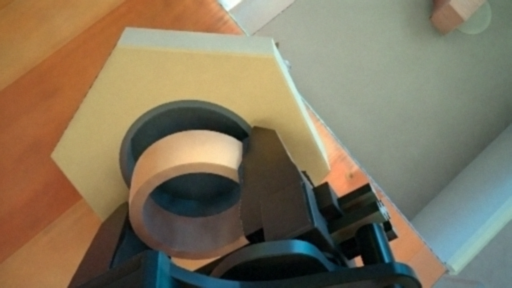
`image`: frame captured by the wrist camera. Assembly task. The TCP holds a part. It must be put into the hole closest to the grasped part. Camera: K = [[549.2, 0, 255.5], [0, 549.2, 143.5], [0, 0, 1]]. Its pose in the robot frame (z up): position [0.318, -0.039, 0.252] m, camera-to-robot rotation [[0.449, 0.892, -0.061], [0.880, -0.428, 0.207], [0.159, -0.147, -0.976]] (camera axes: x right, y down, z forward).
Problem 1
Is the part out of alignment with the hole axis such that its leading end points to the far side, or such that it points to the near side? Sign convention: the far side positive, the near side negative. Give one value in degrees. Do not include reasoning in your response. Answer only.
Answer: -6.3
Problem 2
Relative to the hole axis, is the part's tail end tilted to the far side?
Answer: Yes
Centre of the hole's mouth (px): (192, 165)
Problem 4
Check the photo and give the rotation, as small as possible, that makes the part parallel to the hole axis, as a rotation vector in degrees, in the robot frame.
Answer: [0, -7, -4]
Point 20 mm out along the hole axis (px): (187, 202)
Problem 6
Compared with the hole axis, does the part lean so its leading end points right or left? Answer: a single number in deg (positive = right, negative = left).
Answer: -5.4
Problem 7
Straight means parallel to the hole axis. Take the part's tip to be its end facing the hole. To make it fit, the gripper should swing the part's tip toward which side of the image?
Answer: Right
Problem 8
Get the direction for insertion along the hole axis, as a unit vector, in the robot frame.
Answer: [-0.52, 0.37, -0.77]
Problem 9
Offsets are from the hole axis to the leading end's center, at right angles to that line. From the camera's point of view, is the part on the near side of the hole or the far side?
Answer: The far side.
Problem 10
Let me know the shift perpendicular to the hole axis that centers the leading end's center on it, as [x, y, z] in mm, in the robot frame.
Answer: [-2.6, -0.9, 1.3]
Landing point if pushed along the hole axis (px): (198, 171)
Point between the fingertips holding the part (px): (202, 186)
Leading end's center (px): (197, 180)
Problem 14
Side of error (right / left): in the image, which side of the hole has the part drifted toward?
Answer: Right
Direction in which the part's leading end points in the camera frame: [-0.11, -0.61, 0.78]
